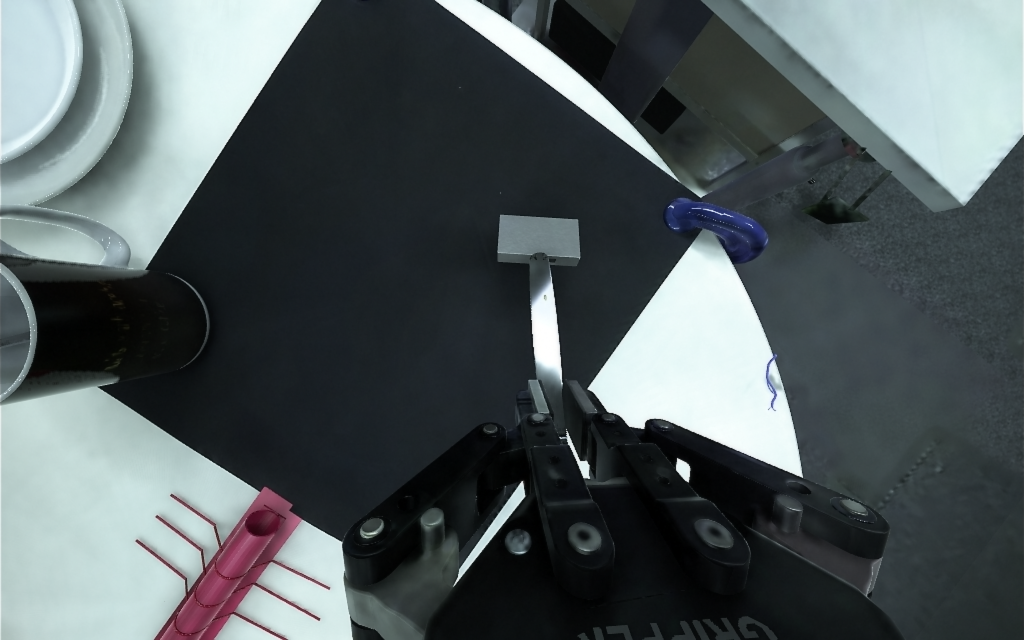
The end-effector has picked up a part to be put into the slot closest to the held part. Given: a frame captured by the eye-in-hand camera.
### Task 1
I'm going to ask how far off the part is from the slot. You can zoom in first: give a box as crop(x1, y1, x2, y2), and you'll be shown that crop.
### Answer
crop(490, 220, 590, 320)
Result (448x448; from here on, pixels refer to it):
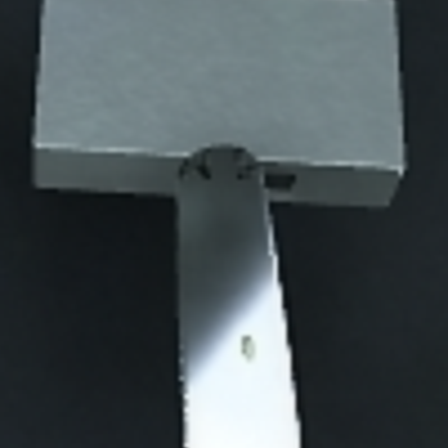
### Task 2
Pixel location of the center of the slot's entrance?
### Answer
(244, 179)
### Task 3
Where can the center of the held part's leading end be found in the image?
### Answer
(217, 153)
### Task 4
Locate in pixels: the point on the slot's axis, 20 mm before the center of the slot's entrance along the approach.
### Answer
(245, 292)
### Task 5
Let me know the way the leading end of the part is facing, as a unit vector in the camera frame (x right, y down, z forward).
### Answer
[-0.04, -0.90, 0.43]
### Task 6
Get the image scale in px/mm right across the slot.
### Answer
6.5
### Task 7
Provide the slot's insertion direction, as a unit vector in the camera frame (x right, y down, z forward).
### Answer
[0.04, -0.91, 0.41]
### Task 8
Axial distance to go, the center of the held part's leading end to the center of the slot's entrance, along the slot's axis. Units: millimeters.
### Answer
2.1 mm
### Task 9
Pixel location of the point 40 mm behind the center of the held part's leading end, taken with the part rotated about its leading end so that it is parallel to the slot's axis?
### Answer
(216, 397)
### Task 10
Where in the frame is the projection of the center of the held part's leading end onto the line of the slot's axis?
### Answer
(244, 191)
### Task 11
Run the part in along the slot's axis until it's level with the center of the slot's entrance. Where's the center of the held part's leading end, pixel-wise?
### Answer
(217, 141)
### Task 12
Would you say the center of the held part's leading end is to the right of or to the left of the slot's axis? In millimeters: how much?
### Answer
left, 4.1 mm
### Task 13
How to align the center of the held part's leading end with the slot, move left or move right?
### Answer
right
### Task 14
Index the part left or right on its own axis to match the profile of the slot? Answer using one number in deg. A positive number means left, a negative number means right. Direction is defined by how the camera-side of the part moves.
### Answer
-12
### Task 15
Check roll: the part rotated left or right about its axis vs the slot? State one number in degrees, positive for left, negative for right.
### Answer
12
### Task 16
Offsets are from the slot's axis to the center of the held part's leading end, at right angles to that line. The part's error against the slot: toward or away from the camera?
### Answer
Toward
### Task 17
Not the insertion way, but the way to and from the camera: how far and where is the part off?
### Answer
10.0 mm too close to the camera
